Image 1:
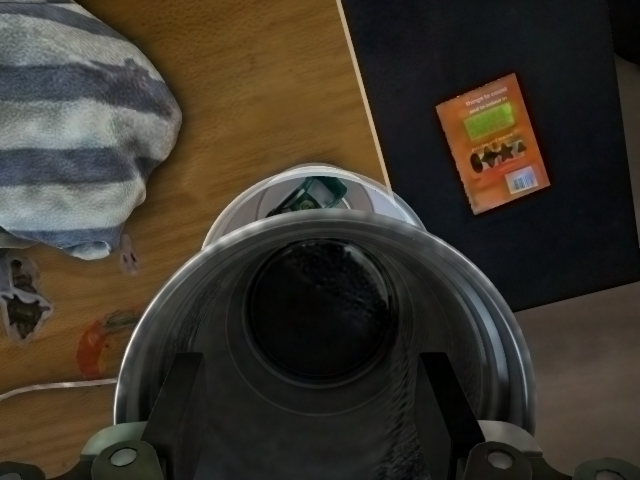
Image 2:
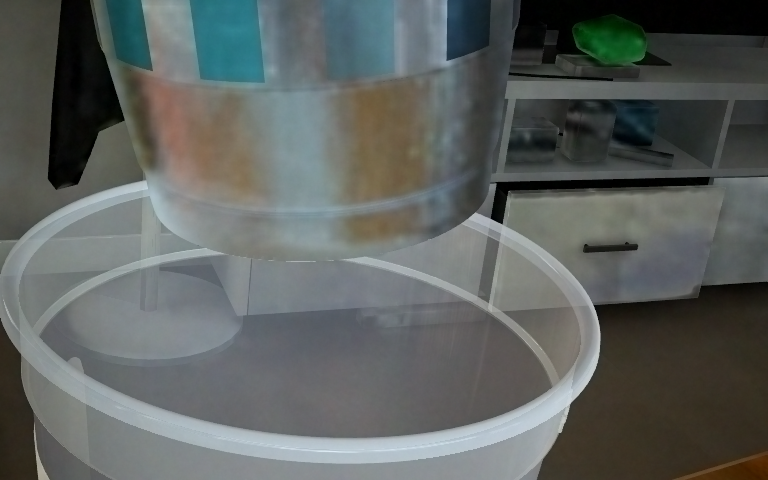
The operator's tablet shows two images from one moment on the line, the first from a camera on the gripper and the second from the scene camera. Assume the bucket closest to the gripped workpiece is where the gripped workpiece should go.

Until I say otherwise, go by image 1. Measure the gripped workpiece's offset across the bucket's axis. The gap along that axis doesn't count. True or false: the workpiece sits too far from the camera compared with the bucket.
True
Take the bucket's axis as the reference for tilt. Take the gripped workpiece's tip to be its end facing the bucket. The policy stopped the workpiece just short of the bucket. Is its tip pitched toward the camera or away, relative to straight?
Its tip is pitched away from the camera.
